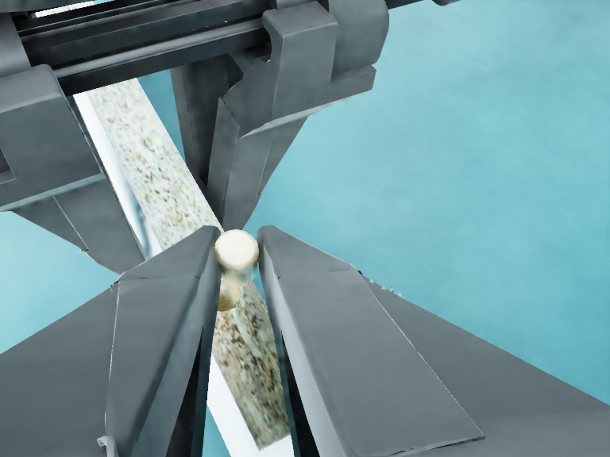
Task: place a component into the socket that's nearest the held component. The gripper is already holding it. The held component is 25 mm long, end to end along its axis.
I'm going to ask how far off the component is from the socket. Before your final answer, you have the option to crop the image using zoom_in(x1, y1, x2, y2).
zoom_in(100, 120, 350, 370)
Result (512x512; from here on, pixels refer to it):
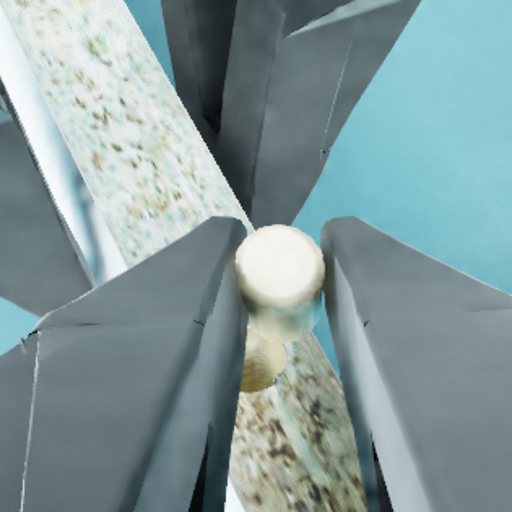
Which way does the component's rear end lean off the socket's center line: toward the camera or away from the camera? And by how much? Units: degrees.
Toward, 24.0°
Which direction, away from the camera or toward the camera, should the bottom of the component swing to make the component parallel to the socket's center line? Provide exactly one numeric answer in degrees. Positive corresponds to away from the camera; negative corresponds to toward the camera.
-24.0
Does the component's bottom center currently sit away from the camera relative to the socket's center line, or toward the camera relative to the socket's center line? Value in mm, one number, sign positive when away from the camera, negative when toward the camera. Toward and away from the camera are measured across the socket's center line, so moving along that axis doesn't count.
0
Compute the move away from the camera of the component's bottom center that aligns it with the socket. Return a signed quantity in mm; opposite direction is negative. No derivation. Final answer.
0
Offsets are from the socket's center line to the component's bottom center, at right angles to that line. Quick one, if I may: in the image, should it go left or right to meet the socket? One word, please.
left
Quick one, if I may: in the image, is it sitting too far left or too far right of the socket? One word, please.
right
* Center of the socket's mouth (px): [251, 359]
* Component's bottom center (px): [282, 309]
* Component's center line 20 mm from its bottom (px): [279, 272]
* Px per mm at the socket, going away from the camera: 7.8
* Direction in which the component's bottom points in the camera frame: [-0.10, 0.24, 0.97]
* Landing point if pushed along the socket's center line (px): [284, 353]
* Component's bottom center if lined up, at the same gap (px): [247, 316]
